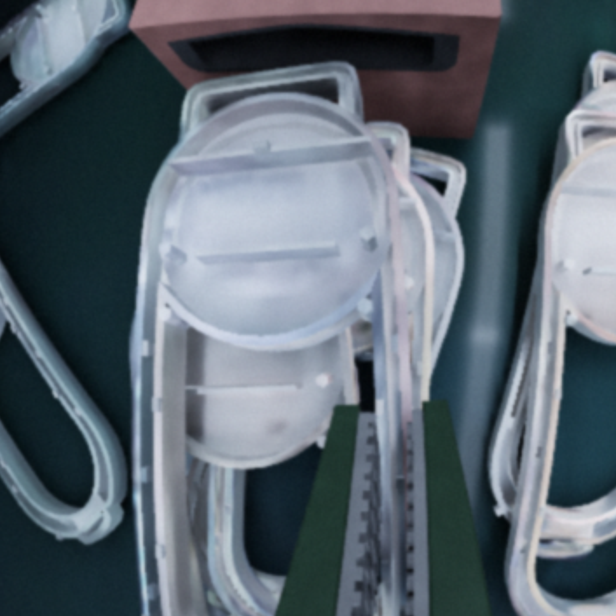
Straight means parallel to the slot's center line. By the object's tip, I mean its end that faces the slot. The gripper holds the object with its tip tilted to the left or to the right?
The tip is tilted to the left.
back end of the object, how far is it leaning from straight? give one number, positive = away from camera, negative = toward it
-10°
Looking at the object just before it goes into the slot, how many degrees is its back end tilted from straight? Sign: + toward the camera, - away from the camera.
+10°
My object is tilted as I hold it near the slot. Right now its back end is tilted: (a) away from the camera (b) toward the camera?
b
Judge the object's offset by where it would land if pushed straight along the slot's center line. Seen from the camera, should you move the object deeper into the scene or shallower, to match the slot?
Shallower
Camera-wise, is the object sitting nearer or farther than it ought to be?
farther
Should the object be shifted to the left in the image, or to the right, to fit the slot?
It should be shifted to the right.
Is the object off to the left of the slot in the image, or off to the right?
It's off to the left.
